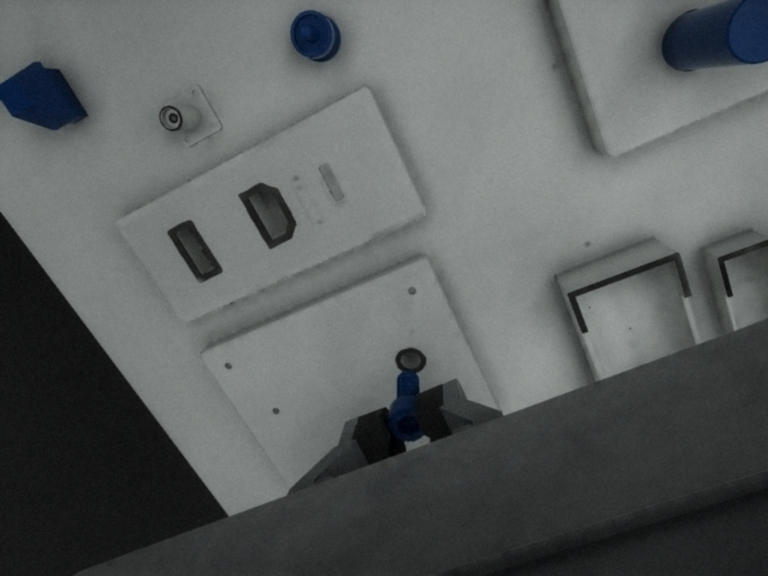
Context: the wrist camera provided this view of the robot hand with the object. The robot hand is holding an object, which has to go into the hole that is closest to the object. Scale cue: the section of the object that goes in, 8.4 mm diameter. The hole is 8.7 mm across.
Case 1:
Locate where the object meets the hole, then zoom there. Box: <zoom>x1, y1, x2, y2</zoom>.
<zoom>330, 290, 480, 440</zoom>
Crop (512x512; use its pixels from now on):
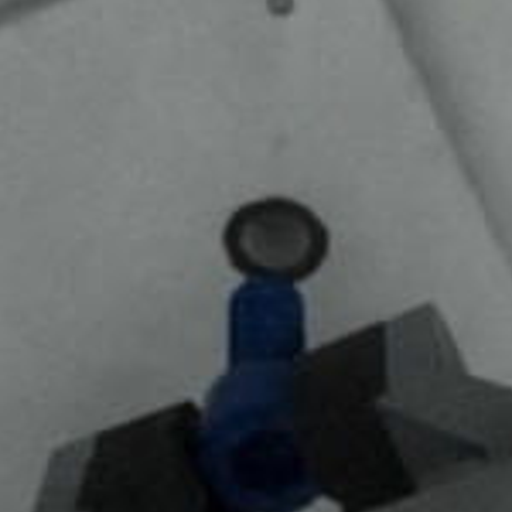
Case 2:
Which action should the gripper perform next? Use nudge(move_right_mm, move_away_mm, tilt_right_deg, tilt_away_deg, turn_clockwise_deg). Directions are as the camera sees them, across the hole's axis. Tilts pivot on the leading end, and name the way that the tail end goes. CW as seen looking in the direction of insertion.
nudge(0.4, 4.9, -3, 2, 0)
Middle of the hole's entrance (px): [275, 242]
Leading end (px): [266, 305]
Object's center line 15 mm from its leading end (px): [266, 381]
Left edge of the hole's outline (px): [239, 238]
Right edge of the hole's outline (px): [311, 246]
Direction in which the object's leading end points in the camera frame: [0.05, -0.34, 0.94]
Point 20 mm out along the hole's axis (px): [266, 332]
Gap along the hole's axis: 22.1 mm
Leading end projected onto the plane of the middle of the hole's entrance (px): [275, 208]
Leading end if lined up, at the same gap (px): [265, 343]
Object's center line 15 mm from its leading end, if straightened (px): [257, 386]
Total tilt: 4 degrees
